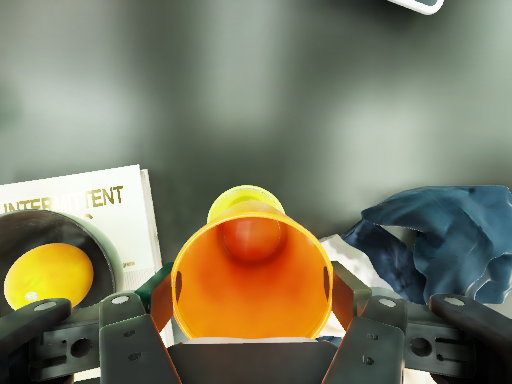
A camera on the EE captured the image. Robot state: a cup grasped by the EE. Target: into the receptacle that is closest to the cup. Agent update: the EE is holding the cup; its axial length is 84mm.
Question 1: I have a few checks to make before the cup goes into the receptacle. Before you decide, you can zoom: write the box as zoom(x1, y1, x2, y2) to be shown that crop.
zoom(140, 140, 340, 340)
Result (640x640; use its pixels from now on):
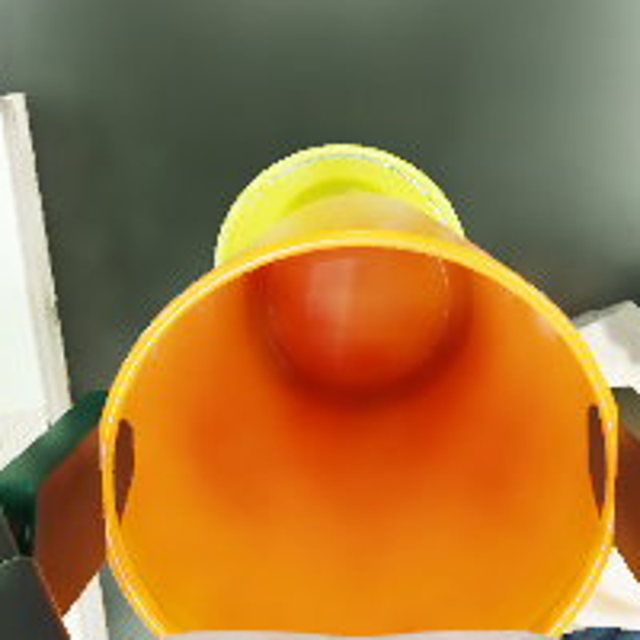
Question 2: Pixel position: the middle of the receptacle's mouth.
(342, 272)
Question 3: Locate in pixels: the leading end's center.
(358, 299)
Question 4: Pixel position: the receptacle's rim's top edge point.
(342, 151)
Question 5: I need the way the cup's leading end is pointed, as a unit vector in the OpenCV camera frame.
[-0.02, -0.16, 0.99]
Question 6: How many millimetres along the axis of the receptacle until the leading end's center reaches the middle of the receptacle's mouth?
Hard to tell when looking along the axis: about 22 to 47 mm. A look from the side would settle it.
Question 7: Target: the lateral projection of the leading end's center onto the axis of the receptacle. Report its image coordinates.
(342, 291)
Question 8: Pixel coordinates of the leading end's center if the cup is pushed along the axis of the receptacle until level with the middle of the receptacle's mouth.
(355, 279)
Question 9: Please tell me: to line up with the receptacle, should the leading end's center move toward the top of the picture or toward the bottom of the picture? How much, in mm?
up, 1.9 mm
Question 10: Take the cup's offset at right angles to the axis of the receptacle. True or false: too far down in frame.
True
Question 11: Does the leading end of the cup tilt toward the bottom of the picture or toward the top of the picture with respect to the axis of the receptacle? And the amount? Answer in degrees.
up, 10°
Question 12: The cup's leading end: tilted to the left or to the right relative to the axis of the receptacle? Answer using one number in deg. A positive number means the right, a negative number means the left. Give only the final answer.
1
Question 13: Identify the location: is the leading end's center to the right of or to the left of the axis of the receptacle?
right
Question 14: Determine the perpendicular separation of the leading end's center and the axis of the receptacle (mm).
4.5 mm
